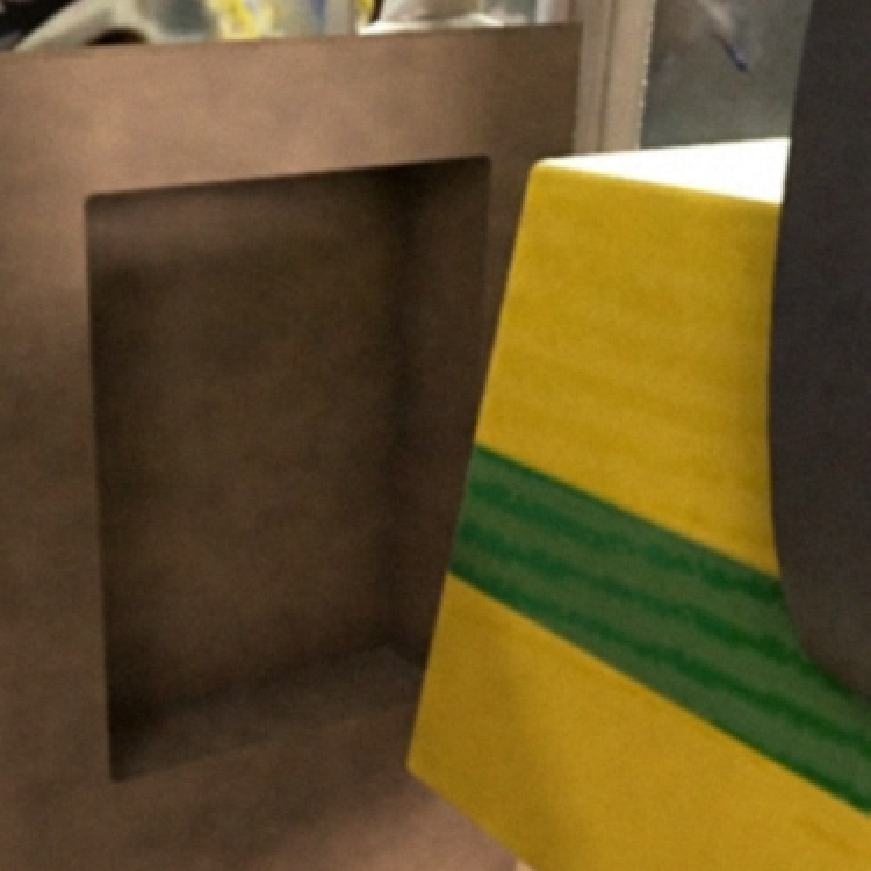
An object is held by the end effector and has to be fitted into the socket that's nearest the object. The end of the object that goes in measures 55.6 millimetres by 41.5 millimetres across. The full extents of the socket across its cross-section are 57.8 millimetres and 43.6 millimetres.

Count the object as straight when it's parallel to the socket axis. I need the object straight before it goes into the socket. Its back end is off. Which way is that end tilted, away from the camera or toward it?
Away from the camera.
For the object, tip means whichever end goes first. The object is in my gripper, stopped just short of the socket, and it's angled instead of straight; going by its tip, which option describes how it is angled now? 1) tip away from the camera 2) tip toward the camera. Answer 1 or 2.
2
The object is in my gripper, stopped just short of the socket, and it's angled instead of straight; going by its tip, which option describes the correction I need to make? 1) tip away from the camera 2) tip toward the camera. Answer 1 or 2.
1
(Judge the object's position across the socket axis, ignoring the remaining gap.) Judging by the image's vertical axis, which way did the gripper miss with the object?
Up
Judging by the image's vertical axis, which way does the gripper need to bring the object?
Down
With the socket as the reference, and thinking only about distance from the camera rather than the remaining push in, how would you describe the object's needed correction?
Closer to the camera
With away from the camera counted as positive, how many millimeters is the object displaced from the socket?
19.8 mm
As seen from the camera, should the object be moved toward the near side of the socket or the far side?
near
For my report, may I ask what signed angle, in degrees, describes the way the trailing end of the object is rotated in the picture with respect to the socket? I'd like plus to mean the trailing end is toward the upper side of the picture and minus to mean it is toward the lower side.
-5.6°
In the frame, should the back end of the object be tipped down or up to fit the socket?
up
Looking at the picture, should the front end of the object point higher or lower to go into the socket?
lower
